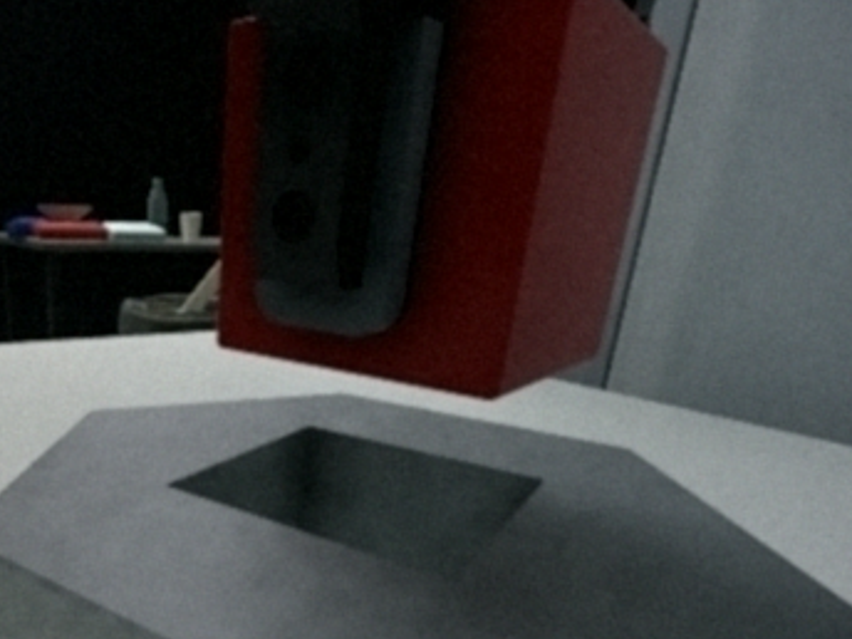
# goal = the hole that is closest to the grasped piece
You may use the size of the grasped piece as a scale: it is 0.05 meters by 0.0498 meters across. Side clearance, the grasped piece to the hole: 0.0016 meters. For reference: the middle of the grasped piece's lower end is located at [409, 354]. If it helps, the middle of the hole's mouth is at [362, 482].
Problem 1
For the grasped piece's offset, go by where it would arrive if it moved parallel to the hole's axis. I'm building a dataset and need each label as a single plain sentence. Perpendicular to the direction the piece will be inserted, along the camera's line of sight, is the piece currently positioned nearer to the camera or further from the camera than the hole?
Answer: It is positioned further from the camera.
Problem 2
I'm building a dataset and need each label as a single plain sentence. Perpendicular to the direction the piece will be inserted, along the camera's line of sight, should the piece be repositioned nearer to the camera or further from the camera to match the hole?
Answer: It should be repositioned nearer to the camera.
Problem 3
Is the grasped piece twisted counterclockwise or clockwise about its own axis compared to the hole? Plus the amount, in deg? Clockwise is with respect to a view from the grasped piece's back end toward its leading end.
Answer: clockwise, 5°
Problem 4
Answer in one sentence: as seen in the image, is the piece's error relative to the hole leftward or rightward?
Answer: Its error is rightward.
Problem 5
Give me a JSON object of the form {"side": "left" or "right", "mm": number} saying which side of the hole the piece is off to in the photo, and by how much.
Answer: {"side": "right", "mm": 5.4}
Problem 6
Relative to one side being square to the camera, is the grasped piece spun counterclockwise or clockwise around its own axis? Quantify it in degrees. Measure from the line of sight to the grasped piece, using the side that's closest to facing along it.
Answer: clockwise, 26°
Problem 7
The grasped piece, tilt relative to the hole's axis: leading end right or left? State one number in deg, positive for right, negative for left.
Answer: 0
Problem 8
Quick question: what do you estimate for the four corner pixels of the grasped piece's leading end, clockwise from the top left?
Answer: [212, 348], [359, 325], [599, 360], [494, 404]
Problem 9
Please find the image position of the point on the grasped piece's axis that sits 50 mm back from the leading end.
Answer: [453, 33]
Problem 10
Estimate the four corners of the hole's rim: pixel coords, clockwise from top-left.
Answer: [163, 485], [309, 425], [545, 479], [453, 581]
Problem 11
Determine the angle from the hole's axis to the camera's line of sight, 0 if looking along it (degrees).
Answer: 70°
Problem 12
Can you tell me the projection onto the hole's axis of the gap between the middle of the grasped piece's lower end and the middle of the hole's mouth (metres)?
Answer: 0.0242 m
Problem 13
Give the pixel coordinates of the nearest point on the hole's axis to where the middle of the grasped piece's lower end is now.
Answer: [377, 355]
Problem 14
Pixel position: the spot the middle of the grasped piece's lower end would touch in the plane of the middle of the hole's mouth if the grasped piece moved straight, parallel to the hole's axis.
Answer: [391, 480]
